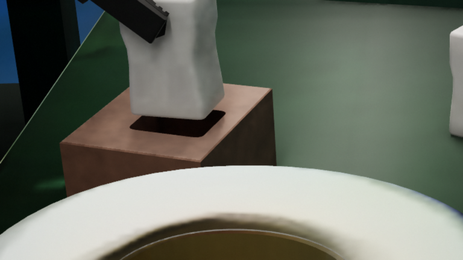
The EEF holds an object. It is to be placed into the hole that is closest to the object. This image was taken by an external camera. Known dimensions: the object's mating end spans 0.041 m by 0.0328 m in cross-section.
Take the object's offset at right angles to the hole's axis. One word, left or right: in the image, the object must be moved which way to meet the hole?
left
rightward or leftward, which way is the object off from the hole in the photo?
rightward
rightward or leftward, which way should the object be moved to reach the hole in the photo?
leftward
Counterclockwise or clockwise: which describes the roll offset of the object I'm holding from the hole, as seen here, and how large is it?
Counterclockwise, 3°.
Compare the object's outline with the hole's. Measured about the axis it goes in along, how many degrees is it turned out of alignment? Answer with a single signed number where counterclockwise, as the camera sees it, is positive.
+3 degrees
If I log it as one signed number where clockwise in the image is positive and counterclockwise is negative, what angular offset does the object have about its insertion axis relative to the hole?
-3°
